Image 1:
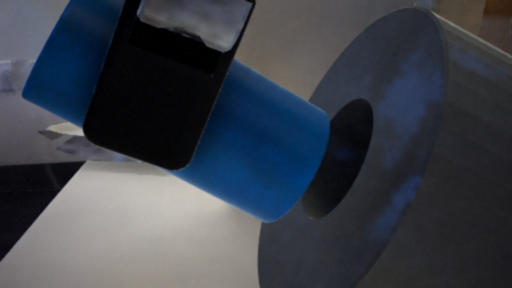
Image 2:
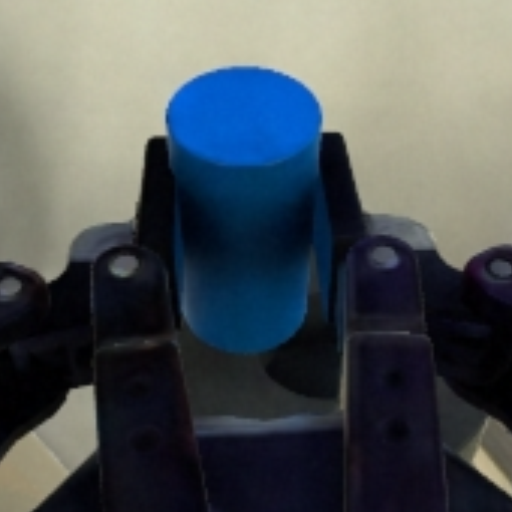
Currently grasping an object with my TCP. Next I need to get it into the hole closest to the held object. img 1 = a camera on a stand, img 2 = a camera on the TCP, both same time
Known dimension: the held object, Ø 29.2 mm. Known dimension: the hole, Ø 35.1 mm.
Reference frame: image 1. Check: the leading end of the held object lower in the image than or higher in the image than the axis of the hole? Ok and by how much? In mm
6.1 mm lower
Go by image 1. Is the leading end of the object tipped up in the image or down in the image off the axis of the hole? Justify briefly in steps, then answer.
Leading end at (293, 166)
50 mm back along its center line: (98, 58)
If it were straight, that would be at (89, 76)
The difference has a component of 19.6 px up in the image
At about 4.73 px/mm, that's 19.6 / 4.73 = 4.1 mm
Its rear end leans asin(4.1 / 50) = 5° that way, so its leading end points down in the image
=> Down
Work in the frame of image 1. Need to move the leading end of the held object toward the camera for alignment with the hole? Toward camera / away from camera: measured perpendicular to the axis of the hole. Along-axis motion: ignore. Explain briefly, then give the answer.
Image 1: leading end at (293, 166), hole at (335, 158)
Image 2: leading end at (244, 303), hole at (325, 343)
Let g be the gap along the axis, d the offset away from image 1's camera, and s the offset downward in image 1
s ≈ 6.1 mm
In image 1 it looks 7.9 mm out along the axis: 0.92 g + 0.38 d - 0.01 s = 7.9
In image 2 it looks -19.8 mm across the axis (right is positive): 0.9 d - 0.44 s = -19.8
Solving: g = 16.5 mm, d = -19.0 mm
=> No
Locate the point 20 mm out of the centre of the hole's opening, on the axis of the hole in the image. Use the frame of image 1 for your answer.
(269, 128)
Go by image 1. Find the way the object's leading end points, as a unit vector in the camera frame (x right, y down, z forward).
[0.84, 0.46, 0.28]
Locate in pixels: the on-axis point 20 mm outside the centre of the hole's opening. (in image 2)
(329, 291)
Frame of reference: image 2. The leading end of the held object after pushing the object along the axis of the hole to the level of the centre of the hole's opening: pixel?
(245, 345)
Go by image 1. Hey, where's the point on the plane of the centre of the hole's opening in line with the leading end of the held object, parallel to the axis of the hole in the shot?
(353, 192)
